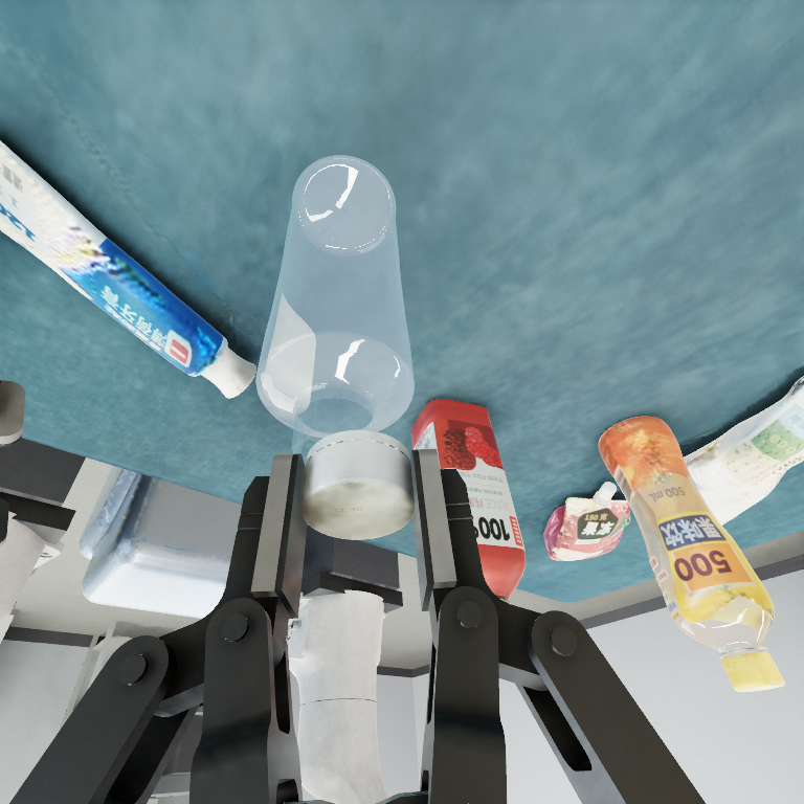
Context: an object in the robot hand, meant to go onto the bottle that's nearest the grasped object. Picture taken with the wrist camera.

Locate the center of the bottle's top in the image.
(333, 455)

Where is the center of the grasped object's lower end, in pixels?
(359, 462)

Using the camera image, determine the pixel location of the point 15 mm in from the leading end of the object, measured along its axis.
(358, 506)

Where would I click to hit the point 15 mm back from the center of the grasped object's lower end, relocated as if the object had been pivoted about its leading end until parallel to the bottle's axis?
(358, 507)

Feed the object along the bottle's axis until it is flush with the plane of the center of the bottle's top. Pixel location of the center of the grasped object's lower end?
(359, 451)

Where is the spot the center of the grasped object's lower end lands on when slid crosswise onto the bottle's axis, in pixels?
(333, 467)

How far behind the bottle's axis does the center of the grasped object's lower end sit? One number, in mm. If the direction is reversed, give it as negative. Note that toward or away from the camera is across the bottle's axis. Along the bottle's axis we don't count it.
-2.5

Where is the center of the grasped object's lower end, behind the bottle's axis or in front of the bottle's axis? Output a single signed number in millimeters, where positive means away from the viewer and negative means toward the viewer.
-2.5

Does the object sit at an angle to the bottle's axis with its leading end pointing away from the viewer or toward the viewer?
away

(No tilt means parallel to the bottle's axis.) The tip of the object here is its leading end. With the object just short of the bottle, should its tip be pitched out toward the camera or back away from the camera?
Out toward the camera
